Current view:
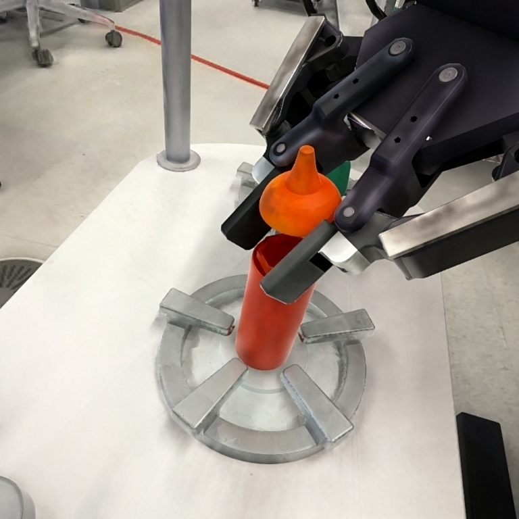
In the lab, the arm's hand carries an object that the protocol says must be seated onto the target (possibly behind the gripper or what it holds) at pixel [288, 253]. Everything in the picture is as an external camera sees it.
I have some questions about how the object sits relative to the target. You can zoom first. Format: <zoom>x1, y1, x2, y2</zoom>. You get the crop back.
<zoom>170, 90, 410, 330</zoom>
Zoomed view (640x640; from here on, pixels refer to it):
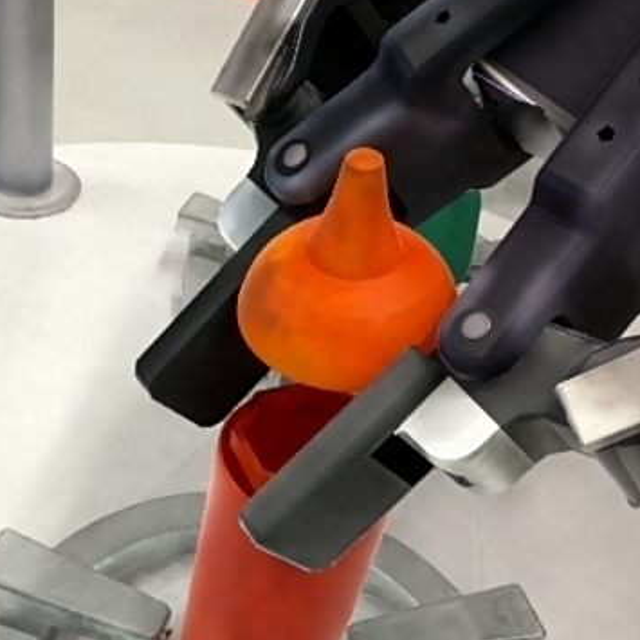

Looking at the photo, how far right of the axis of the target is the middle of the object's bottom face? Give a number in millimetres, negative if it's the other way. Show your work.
Bottom at (348, 314), target at (315, 435)
Gap along the axis ≈ 28.4 mm
Pushed straight on, it lands at (320, 442)
Its miss has a component of 5.8 px right
Scale that way ≈ 5.65 px/mm
Offset = 5.8 / 5.65 = 1.0 mm
Answer: +1.0

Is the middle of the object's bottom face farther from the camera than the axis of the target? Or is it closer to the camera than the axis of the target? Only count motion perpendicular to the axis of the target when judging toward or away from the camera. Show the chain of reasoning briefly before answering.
Bottom at (348, 314), target at (315, 435)
Gap along the axis ≈ 28.4 mm
Pushed straight on, it lands at (320, 442)
Its miss has a component of 5.8 px closer to the camera
Scale that way ≈ 3.83 px/mm
Offset = 5.8 / 3.83 = 1.5 mm
Answer: closer

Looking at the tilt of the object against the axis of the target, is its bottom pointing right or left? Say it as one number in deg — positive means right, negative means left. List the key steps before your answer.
Bottom at (348, 314)
20 mm back along its center line: (355, 208)
If it were straight, that would be at (373, 204)
The difference has a component of 15.8 px left
At about 6.92 px/mm, that's 15.8 / 6.92 = 2.3 mm
Its back end leans asin(2.3 / 20) = 7° that way, so its bottom points right
Answer: +7

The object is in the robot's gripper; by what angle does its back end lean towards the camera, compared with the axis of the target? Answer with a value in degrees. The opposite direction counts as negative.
+5

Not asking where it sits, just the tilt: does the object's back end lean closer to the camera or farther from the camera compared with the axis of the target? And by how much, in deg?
5 degrees closer

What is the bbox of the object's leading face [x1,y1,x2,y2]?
[237, 245, 460, 393]

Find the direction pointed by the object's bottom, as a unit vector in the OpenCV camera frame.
[0.02, 0.66, 0.75]

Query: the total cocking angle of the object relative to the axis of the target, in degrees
8
